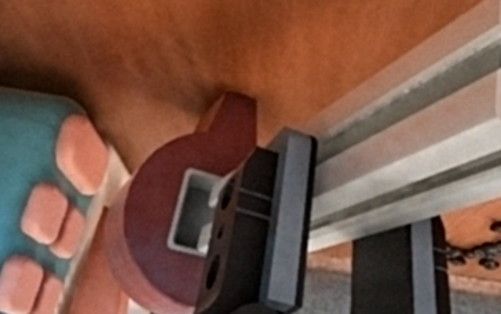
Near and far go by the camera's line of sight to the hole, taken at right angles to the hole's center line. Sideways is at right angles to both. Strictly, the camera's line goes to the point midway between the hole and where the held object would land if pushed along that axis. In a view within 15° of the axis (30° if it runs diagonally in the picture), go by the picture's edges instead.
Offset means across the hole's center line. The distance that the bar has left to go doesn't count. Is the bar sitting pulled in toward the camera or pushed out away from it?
Pushed out away from the camera, 3.3 mm.

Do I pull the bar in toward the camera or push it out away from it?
Pull it in toward the camera, 3.3 mm.

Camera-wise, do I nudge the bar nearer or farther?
nearer

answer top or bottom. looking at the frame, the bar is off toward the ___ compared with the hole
bottom

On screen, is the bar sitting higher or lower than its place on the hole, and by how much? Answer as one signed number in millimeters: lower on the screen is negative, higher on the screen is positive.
-5.5 mm
